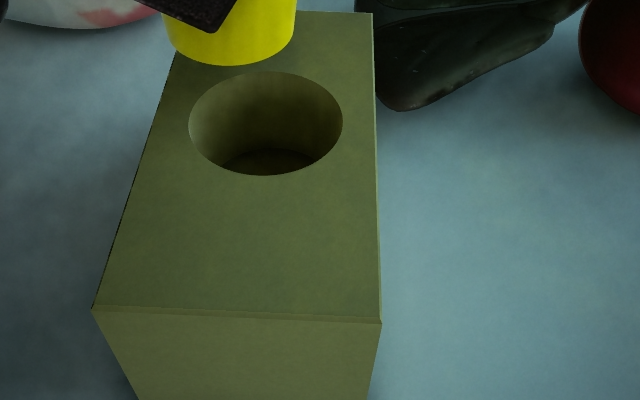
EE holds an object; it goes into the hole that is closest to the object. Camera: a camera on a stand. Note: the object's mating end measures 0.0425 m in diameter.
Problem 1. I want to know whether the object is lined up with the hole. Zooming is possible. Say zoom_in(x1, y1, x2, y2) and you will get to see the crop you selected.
zoom_in(70, 0, 400, 330)
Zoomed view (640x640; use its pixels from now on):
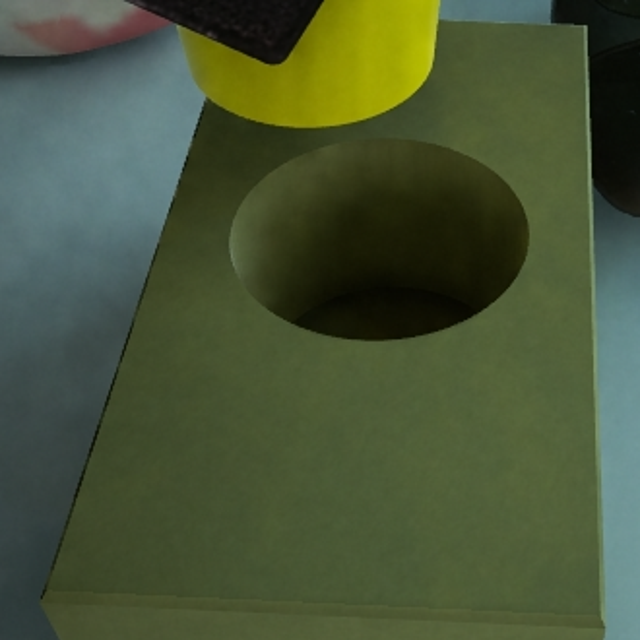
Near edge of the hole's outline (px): (392, 340)
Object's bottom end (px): (312, 53)
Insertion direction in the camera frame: [-0.02, 0.65, 0.76]
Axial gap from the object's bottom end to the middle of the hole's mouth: 13.2 mm

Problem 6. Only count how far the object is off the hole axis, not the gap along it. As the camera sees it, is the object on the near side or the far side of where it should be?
the far side

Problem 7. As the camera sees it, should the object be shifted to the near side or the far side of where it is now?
the near side

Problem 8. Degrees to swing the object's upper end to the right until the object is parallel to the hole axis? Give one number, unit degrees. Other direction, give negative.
-1

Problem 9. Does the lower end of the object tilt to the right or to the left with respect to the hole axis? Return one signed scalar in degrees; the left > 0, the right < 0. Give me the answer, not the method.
1
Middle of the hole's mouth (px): (380, 231)
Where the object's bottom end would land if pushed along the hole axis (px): (319, 125)
